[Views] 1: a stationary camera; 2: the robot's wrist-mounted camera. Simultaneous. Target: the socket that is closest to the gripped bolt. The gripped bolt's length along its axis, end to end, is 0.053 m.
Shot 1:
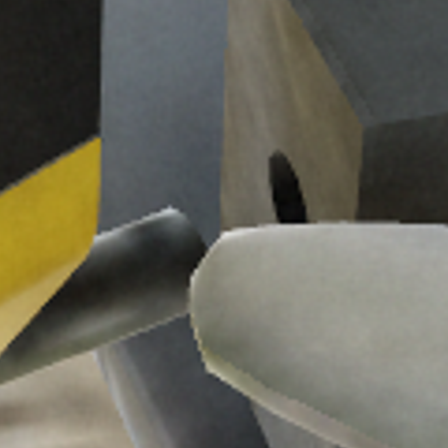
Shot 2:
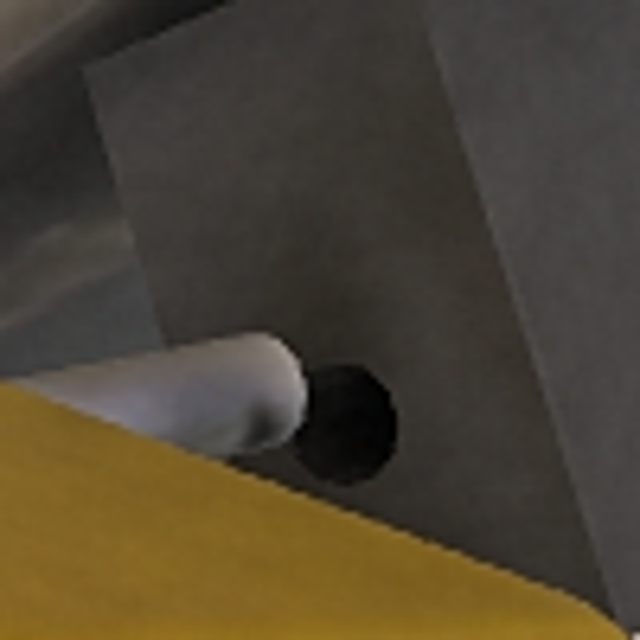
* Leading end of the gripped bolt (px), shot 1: (190, 255)
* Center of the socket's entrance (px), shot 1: (289, 205)
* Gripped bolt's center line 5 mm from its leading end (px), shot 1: (116, 284)
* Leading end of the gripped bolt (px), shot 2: (261, 389)
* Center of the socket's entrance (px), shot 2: (341, 424)
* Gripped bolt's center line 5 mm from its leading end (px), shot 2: (189, 405)
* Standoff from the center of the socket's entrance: 6 mm
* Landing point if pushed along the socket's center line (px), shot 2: (322, 377)
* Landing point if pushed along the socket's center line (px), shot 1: (288, 239)

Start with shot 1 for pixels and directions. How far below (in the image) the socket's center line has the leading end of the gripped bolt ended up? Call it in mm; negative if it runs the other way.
2

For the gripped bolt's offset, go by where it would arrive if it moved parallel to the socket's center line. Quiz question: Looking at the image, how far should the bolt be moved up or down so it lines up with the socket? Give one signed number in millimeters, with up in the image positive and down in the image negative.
+2 mm

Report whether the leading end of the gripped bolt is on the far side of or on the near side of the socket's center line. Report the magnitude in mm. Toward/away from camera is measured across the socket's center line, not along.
Far side, 2 mm

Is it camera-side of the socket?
No.

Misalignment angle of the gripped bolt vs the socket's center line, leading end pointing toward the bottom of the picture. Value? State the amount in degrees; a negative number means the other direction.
-11.0

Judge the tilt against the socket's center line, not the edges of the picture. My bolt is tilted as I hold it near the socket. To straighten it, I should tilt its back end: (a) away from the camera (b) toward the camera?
a
